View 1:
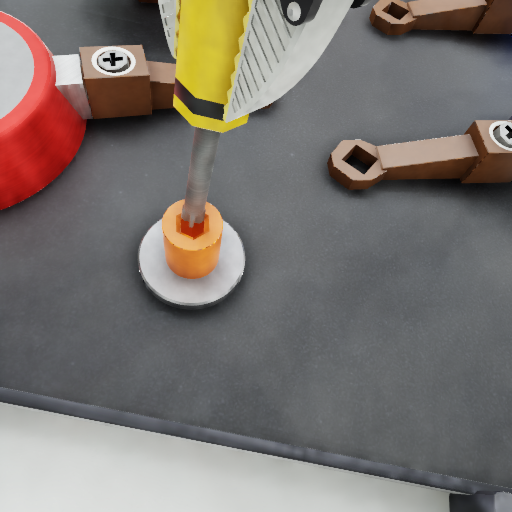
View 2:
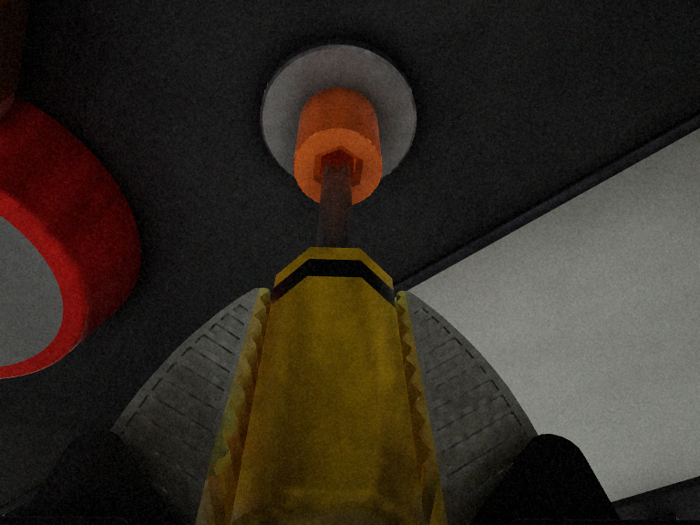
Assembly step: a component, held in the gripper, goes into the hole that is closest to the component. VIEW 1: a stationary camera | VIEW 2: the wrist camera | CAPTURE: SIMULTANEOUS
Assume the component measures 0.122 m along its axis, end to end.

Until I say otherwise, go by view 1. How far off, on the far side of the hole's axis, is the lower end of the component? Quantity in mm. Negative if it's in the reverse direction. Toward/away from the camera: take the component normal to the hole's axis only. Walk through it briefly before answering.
View 1: leading end at (192, 220), hole at (192, 223)
View 2: leading end at (336, 173), hole at (337, 170)
Let g be the gap along the axis, d the offset away from view 1's camera, and s the offset to the right in view 1
s ≈ -0.3 mm
In view 1 it looks 1.2 mm out along the axis: 0.52 g + 0.86 d = 1.2
In view 2 it looks 1.0 mm out along the axis: 0.5 g - 0.53 d - 0.69 s = 1.0
Solving: g = 1.9 mm, d = 0.3 mm
Answer: 0.3

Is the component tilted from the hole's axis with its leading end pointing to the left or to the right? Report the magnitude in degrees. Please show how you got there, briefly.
Leading end at (192, 220)
50 mm back along its center line: (206, 139)
If it were straight, that would be at (192, 146)
The difference has a component of 13.8 px to the right
At about 2.85 px/mm, that's 13.8 / 2.85 = 4.8 mm
Its back end leans asin(4.8 / 50) = 6° that way, so its leading end points to the left
Answer: Left, 6 degrees

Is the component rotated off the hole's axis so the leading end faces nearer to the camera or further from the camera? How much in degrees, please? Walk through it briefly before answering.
If it were straight, the component would be seen about 31° from end-on
It's seen about 36° from end-on
Its back end leans 36 - 31 = 5° further from the camera, so its leading end points nearer to the camera
Answer: Nearer, 5 degrees

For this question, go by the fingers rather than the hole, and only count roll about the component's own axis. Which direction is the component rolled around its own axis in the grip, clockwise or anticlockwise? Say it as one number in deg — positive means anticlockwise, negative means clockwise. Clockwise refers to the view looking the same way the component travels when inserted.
-1

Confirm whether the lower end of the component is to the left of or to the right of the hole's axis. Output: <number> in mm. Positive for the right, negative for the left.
-0.3
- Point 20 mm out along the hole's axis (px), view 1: (192, 198)
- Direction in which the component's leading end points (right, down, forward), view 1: [-0.23, 0.51, 0.83]
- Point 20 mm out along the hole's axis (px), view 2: (337, 205)
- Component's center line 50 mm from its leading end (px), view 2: (334, 257)
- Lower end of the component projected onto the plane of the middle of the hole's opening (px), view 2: (336, 170)
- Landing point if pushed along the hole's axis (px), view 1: (192, 223)
